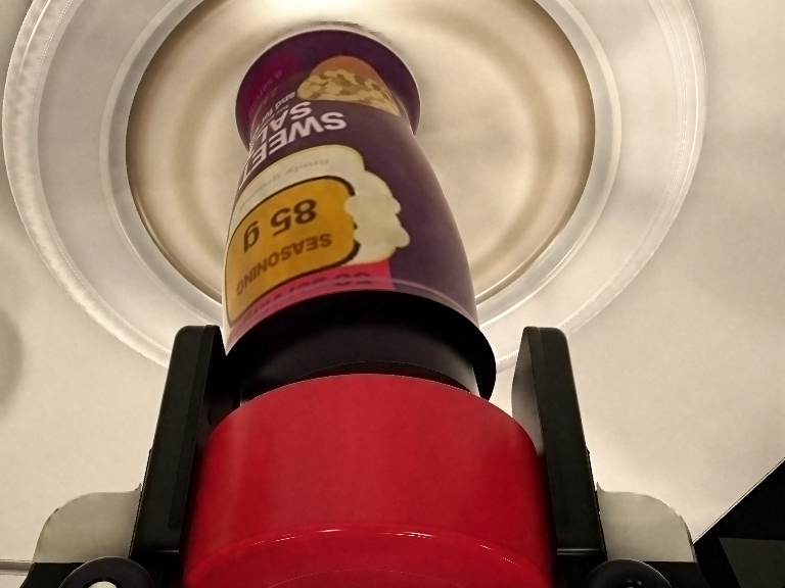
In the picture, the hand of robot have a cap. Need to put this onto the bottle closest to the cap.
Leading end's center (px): (371, 473)
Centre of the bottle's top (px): (364, 443)
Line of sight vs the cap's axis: 59 degrees
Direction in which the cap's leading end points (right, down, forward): [0.00, -0.73, 0.68]
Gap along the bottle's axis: 12.9 mm
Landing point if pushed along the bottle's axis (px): (363, 405)
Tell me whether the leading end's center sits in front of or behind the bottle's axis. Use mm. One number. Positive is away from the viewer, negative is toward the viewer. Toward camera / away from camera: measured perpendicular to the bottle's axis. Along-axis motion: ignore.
-10.3
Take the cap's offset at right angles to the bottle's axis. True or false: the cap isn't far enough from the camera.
True
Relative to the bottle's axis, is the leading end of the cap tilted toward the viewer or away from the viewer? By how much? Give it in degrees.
3 degrees toward
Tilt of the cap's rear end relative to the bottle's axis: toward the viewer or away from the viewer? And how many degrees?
3 degrees away
